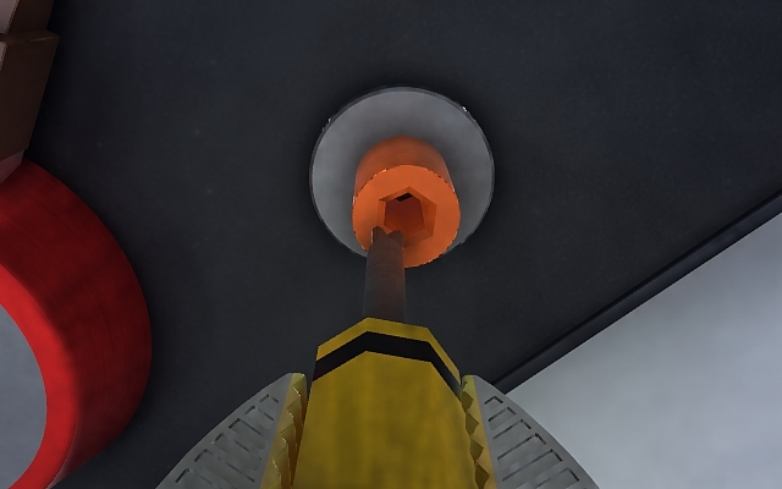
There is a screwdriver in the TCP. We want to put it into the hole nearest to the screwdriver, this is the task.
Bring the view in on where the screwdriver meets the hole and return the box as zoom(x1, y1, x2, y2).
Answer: zoom(300, 160, 490, 350)
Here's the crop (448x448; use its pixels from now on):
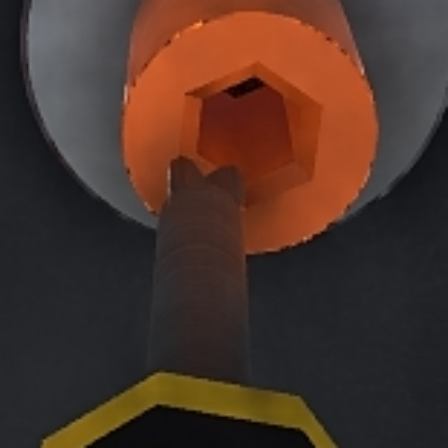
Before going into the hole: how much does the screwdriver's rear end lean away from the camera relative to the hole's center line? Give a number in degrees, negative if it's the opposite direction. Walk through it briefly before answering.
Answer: If it were straight, the screwdriver would be seen about 22° from end-on
It's seen about 22° from end-on
Its rear end leans 22 - 22 = 0°
Answer: 0
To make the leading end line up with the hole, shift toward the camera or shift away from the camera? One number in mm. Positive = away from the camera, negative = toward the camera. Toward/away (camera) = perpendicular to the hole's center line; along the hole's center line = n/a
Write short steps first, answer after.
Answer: Leading end at (201,187), hole at (249,137)
Gap along the axis ≈ 0.3 mm
Pushed straight in, it lands at (201,187)
Its miss has a component of 46.6 px away from the camera
Scale that way ≈ 8.52 px/mm
Offset = 46.6 / 8.52 = 5.5 mm
Answer: -5.5
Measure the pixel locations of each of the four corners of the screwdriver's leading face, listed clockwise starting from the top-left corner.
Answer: (174,150), (242,162), (228,224), (161,212)
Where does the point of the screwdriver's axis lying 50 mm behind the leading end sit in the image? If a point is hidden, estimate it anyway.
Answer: (197,418)
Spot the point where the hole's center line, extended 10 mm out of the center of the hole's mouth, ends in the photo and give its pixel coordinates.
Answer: (253,170)
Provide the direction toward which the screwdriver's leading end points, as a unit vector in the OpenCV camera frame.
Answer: [0.00, -0.38, 0.92]
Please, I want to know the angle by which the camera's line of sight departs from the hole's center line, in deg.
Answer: 20 deg
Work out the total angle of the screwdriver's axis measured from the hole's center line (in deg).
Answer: 1 deg
